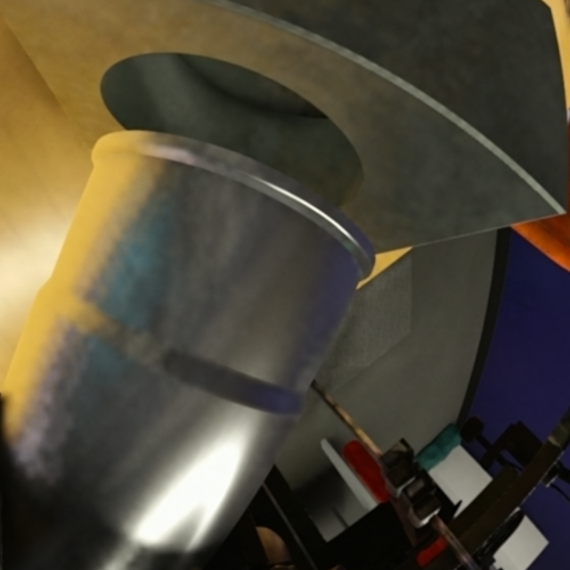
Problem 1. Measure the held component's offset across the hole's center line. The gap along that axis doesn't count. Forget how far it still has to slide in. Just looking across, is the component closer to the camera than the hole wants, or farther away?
closer

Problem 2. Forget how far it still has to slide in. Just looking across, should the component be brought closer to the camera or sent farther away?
farther away

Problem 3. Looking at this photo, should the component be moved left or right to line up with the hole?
It should be moved left.

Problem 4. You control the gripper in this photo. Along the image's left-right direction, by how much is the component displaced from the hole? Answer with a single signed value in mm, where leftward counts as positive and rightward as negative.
-6.2 mm

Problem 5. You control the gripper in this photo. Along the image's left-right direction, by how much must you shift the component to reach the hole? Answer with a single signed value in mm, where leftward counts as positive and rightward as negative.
+6.2 mm
